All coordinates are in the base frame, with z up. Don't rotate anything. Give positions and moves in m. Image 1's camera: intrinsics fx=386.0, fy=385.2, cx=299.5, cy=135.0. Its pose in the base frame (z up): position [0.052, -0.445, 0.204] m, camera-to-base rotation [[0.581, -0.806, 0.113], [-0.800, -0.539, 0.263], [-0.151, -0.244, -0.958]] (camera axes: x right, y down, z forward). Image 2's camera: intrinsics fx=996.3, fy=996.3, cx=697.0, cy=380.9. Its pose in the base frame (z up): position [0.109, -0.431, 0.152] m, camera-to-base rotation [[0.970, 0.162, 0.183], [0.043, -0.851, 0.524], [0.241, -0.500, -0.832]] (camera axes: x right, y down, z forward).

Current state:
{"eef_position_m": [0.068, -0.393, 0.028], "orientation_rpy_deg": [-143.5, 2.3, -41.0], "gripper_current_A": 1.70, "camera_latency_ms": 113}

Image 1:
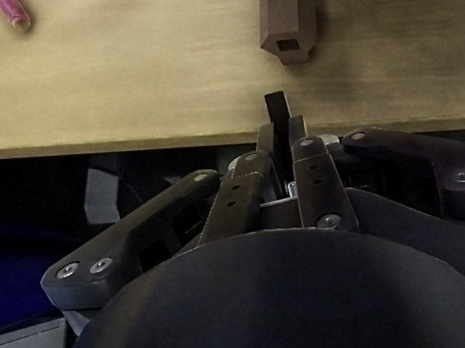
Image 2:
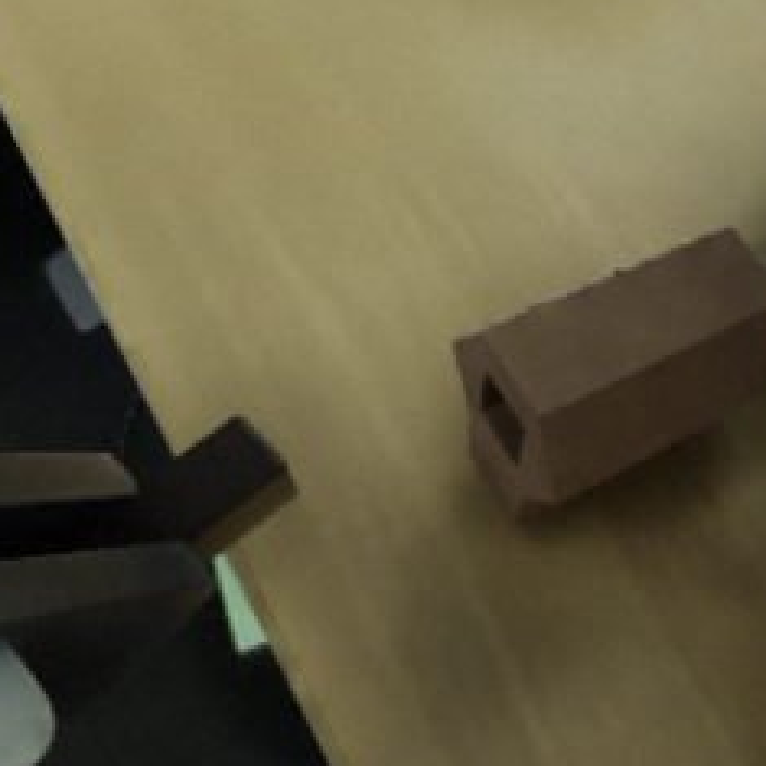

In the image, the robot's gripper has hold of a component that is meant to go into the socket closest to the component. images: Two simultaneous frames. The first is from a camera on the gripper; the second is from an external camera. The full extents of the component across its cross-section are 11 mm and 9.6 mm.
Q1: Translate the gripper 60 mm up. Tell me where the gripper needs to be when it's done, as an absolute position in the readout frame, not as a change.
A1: [0.068, -0.393, 0.088]
